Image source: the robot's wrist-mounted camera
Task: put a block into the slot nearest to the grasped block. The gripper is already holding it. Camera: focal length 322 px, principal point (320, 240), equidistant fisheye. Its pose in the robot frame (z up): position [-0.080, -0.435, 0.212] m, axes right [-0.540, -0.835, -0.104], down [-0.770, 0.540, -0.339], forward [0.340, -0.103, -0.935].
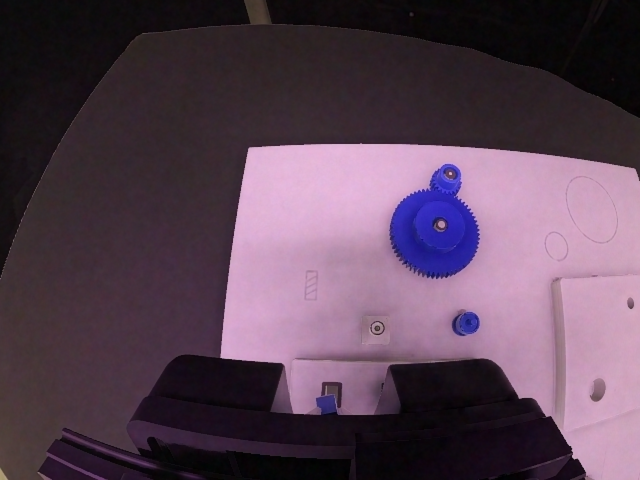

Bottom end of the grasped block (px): (329, 410)
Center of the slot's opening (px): (331, 401)
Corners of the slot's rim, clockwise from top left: (325, 385), (338, 386), (336, 417), (324, 416)
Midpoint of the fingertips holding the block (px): (328, 413)
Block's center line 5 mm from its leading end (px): (329, 412)
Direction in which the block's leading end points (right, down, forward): [0.02, 0.30, 0.95]
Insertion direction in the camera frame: [0.10, 0.34, 0.93]

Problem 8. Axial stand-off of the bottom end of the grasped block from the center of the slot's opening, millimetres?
Unclear when looking along the axis: probably 5 to 26 mm. A look from the side would settle it.
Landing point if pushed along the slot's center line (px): (331, 405)
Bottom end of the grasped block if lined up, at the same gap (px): (328, 406)

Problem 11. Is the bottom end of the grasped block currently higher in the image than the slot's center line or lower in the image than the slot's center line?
Lower

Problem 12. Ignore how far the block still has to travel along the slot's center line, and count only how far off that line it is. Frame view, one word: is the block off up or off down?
down

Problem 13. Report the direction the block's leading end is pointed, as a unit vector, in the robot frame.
[0.09, 0.05, -1.00]

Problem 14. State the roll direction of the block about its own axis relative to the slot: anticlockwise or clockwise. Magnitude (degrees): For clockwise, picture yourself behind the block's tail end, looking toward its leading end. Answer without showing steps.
Anticlockwise, 14°

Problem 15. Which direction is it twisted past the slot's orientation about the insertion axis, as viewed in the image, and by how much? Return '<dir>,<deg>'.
counterclockwise,14

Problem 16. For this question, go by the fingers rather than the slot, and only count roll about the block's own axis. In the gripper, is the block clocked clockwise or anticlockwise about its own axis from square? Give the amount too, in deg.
Anticlockwise, 13°

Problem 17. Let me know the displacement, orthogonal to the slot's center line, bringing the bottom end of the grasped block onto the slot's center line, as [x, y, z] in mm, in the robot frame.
[2.3, -1.3, 0.0]

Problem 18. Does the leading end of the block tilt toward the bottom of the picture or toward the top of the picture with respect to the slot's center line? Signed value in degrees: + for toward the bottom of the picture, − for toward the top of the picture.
-3

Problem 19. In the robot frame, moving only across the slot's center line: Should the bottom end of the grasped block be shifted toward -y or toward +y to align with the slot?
-y

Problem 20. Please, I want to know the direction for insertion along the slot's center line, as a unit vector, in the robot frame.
[0.00, 0.00, -1.00]
